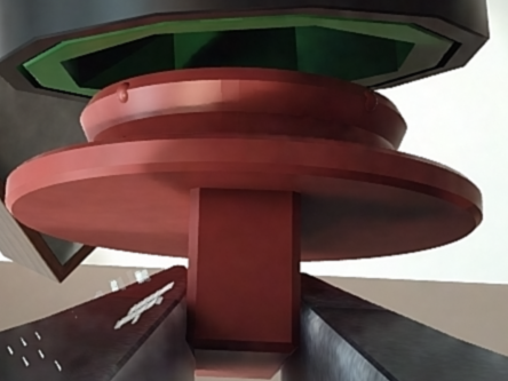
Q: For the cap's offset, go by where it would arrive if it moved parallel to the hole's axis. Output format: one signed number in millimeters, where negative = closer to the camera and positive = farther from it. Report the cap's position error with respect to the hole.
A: 2.5
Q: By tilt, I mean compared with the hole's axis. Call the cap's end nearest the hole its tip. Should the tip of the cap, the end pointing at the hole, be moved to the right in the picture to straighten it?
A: No
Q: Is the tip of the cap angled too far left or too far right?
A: Too far right
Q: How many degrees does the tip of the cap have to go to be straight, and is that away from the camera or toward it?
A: 7.2°, toward the camera
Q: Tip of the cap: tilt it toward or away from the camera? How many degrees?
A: Toward, 7.2°
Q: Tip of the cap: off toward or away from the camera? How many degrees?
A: Away, 7.2°
